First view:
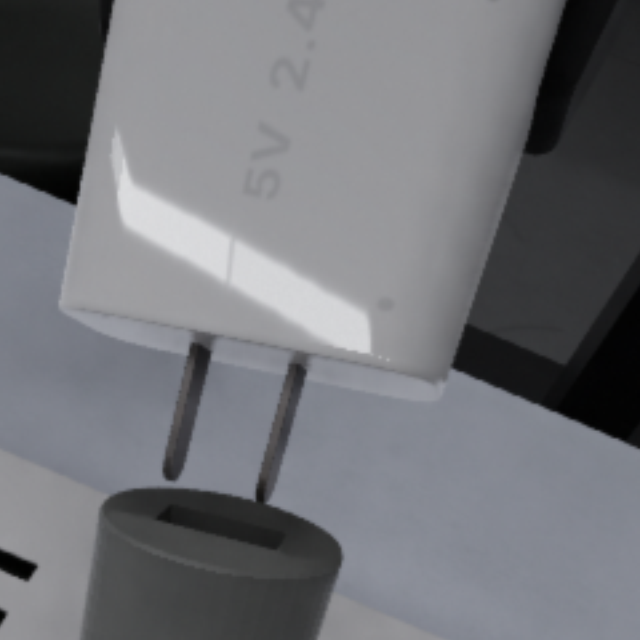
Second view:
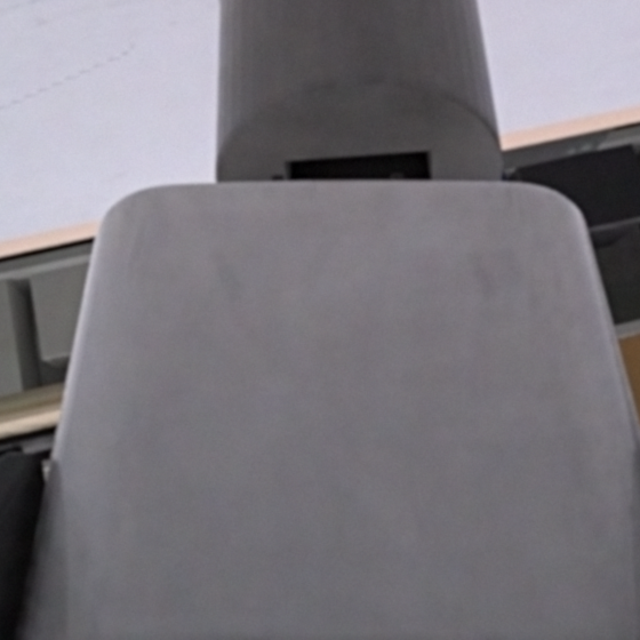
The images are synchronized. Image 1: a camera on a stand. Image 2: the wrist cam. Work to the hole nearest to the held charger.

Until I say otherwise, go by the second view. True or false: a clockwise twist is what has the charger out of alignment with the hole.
True
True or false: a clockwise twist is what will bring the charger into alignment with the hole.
False
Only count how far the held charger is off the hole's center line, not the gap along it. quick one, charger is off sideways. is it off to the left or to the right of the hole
to the left
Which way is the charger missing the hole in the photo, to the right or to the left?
It's missing it to the left.
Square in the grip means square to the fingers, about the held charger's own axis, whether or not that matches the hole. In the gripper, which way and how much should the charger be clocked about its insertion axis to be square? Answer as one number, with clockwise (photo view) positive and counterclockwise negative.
-1.8°
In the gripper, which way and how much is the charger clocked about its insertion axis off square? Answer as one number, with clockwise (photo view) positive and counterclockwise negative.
1.8°
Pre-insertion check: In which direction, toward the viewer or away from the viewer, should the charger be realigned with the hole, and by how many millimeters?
Away from the viewer, 3 mm
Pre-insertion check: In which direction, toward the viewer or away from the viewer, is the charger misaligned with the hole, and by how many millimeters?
Toward the viewer, 3 mm
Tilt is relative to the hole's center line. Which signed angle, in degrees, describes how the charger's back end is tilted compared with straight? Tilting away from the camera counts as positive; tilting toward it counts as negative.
-13.4°
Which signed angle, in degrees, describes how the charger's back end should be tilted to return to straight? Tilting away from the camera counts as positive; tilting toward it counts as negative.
+13.4°
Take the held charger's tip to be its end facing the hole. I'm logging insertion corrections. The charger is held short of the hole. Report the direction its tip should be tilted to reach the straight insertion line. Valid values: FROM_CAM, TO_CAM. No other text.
TO_CAM
